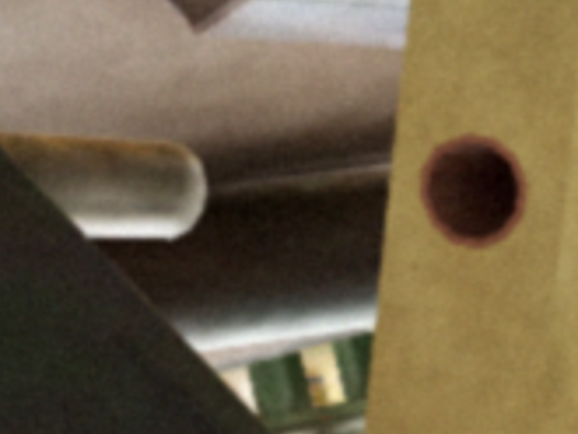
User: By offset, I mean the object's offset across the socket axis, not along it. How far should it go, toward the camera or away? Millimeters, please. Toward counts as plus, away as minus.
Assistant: +1.8 mm
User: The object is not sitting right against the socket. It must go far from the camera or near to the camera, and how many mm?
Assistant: Near to the camera, by 1.8 mm.
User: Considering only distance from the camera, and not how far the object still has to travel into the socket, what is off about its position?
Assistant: It is too far from the camera
